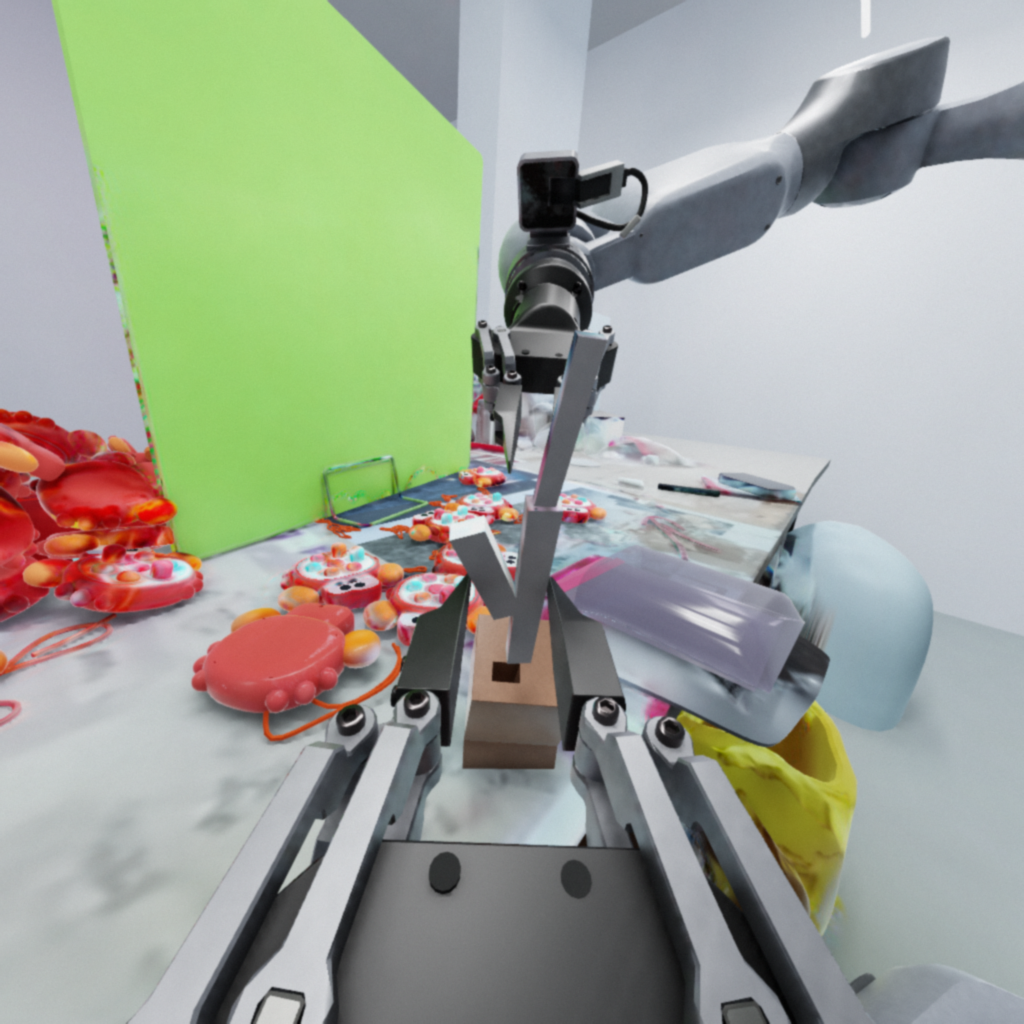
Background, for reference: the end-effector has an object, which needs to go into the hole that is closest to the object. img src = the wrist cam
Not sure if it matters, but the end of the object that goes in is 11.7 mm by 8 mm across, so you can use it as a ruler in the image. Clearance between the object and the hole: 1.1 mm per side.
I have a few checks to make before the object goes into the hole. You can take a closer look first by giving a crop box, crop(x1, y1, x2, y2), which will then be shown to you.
crop(440, 600, 550, 710)
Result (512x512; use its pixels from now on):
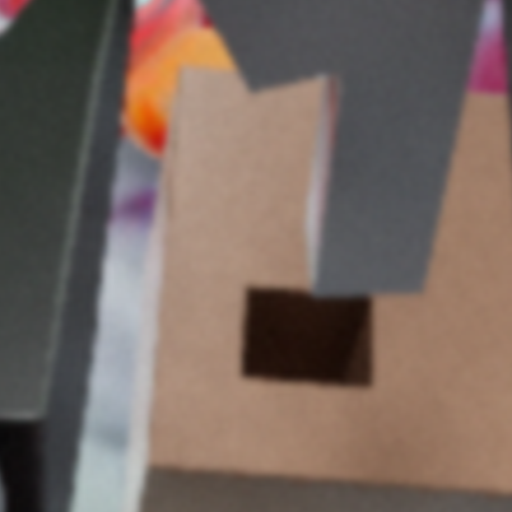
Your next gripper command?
Swing the object's back end 3° right, pivoting on its leading end. Turn it 5° clockwise, as seen from its back end. Move the object 3.1 mm left. Then slide it straight in.
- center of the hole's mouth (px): (308, 336)
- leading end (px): (363, 258)
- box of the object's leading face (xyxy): [305, 220, 422, 297]
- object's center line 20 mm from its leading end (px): (386, 146)
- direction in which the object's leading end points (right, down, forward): [-0.10, 0.75, 0.65]
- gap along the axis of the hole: 18.4 mm
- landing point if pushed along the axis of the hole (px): (335, 346)
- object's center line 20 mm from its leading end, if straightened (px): (398, 149)
